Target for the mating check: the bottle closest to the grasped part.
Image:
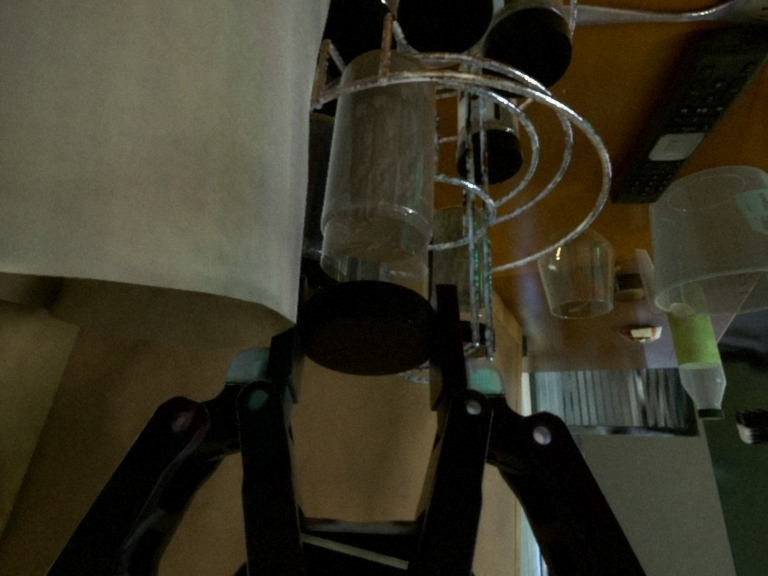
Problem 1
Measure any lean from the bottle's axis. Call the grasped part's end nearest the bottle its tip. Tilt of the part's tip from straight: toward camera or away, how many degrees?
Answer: Away, 13°

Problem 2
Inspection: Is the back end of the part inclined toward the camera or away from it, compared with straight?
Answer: The back end is inclined 13° toward the camera.

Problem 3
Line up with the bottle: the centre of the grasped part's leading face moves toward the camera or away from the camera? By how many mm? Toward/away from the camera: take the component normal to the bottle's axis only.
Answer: away, 3 mm

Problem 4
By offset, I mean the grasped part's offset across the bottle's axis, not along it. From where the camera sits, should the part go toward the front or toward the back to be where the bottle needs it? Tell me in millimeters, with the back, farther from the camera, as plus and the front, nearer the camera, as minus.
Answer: +3 mm

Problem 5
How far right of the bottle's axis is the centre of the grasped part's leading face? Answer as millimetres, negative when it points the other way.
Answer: 0

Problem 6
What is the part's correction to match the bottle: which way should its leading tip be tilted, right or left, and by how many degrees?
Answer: Right, 2 degrees

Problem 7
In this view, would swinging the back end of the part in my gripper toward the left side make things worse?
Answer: No
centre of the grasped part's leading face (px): (369, 317)
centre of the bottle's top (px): (376, 241)
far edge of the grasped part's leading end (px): (367, 347)
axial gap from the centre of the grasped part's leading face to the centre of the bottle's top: 32 mm
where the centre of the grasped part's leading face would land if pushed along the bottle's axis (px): (375, 237)
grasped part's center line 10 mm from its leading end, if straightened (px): (367, 345)
